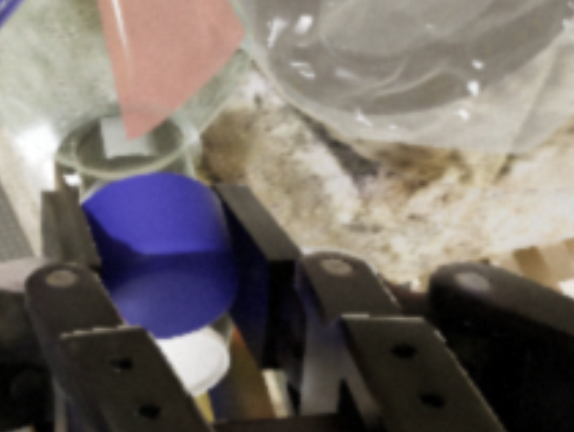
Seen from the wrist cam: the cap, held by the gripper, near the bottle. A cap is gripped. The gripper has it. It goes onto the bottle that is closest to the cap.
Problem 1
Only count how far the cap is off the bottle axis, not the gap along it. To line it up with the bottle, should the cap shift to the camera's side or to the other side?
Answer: the other side
